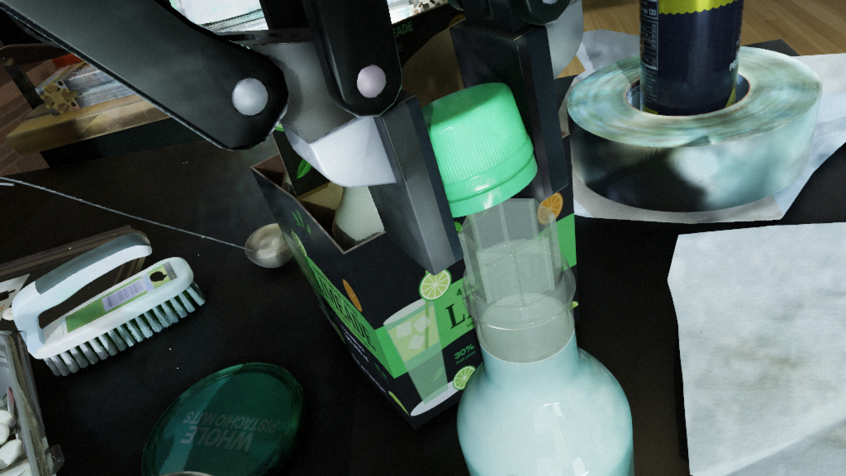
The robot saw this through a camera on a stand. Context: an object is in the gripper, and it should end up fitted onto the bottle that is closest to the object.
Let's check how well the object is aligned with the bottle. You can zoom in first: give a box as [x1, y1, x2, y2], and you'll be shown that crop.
[380, 20, 610, 250]
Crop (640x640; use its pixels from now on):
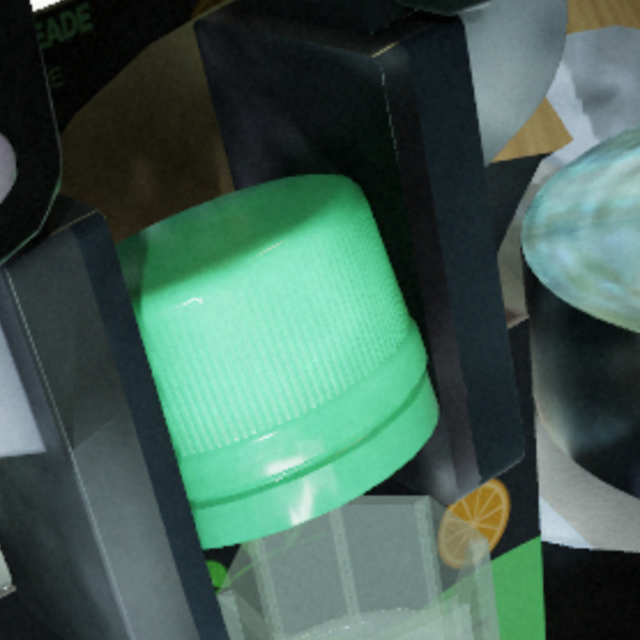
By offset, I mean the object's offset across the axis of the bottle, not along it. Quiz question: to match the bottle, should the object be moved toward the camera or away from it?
Toward it
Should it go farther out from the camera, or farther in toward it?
Farther in toward the camera, 4.2 mm.
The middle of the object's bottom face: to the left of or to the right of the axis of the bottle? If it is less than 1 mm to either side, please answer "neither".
Left
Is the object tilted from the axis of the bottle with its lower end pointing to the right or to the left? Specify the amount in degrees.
9.9° right
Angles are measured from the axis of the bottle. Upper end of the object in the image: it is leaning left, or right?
left
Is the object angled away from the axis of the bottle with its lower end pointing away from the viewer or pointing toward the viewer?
Toward
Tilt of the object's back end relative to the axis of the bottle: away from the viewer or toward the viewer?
Away
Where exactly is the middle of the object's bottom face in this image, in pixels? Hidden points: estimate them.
(279,465)
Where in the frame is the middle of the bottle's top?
(351,567)
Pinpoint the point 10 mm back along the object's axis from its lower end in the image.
(232,347)
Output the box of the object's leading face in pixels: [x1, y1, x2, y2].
[128, 386, 439, 552]
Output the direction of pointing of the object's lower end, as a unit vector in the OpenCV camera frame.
[0.39, 0.83, 0.39]
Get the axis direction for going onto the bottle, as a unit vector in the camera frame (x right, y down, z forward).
[0.23, 0.79, 0.57]
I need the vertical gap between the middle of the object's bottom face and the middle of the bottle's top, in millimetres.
7.6
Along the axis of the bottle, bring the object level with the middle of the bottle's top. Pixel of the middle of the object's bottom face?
(296,546)
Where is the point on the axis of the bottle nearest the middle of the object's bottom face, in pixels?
(336,484)
